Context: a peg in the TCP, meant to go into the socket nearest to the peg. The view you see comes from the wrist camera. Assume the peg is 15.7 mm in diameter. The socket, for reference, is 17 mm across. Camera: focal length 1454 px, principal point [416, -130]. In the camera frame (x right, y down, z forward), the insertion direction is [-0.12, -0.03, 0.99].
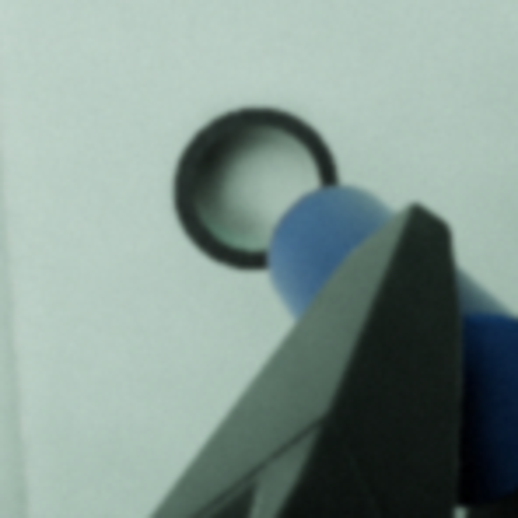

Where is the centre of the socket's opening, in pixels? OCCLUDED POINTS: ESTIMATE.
[256, 189]

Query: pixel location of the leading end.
[335, 253]

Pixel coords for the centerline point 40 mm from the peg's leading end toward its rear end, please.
[443, 374]

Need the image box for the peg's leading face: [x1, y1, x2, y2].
[266, 184, 402, 322]

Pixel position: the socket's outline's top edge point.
[256, 125]

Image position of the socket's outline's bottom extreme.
[256, 252]

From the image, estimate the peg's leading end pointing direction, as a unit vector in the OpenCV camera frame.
[-0.29, -0.01, 0.96]

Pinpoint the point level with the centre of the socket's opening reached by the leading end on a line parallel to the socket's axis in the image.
[319, 183]

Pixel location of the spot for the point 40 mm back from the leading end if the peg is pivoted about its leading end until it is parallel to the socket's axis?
[365, 389]

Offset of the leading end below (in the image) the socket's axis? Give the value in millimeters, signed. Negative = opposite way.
-0.4

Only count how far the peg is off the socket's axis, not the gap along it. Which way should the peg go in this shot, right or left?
It should go left.

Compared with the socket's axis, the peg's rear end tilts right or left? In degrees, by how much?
Right, 10 deg

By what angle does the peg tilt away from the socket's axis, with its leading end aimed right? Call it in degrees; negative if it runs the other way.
-10
